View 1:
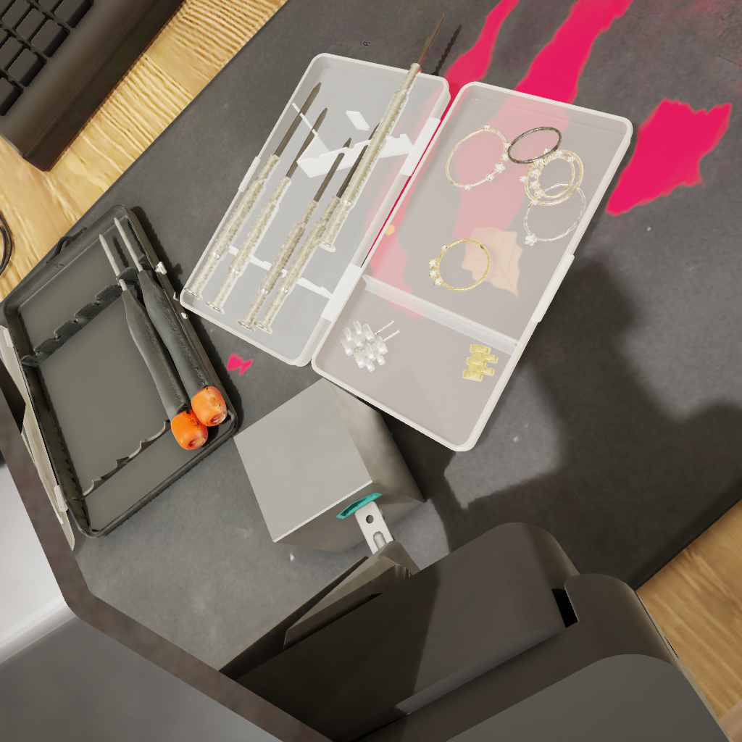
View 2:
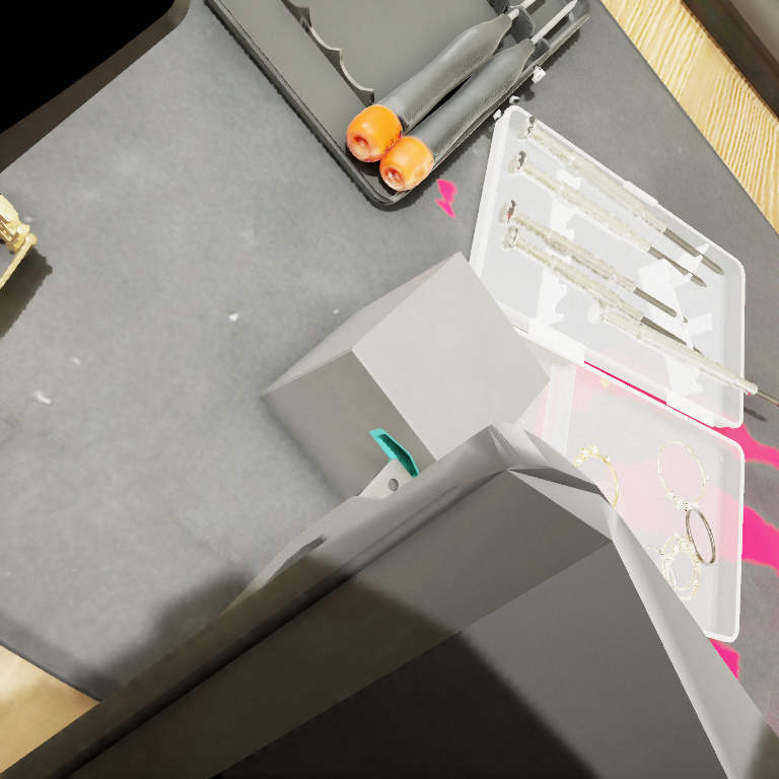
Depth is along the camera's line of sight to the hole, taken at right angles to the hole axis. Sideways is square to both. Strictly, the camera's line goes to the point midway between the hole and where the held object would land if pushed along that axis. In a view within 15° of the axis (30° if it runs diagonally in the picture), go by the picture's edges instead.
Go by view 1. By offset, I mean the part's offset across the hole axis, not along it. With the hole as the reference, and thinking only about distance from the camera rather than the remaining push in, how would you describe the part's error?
Closer to the camera than the target
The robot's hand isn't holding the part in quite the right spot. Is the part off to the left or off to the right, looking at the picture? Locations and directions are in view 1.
It's off to the right.
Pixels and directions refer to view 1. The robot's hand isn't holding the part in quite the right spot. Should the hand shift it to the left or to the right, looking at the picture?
It should shift it to the left.
